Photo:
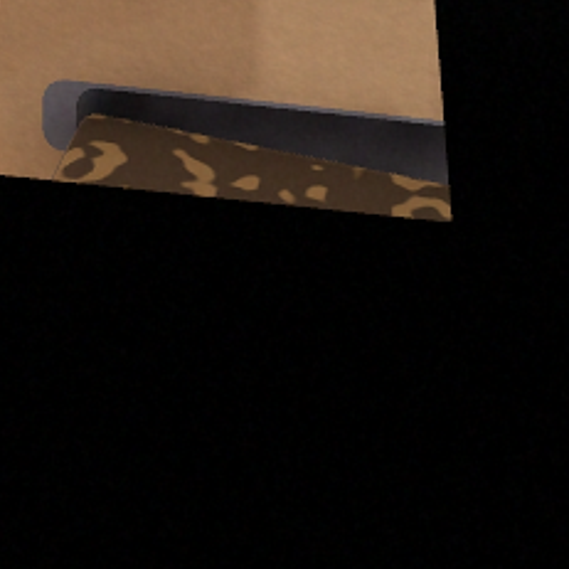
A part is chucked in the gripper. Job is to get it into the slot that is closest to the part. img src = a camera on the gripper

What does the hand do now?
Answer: Swing the part's tail end 9 degrees right, pivoting on its leading end. Move the part 2.0 mm to the near side. Then push it straight in.
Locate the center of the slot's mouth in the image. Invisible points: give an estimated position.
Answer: (289, 140)
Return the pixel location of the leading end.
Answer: (290, 171)
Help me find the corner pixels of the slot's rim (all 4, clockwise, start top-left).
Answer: (76, 85), (505, 132), (485, 190), (75, 148)
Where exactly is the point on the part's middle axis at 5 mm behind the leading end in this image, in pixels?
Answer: (286, 188)
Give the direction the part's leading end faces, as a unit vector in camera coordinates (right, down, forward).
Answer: [0.15, -0.65, 0.75]
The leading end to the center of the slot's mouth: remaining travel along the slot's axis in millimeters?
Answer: 7.3 mm
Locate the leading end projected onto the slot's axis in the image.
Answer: (290, 163)
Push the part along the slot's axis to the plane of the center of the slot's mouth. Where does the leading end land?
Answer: (289, 148)
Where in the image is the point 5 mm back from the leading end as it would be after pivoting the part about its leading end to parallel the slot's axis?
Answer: (291, 188)
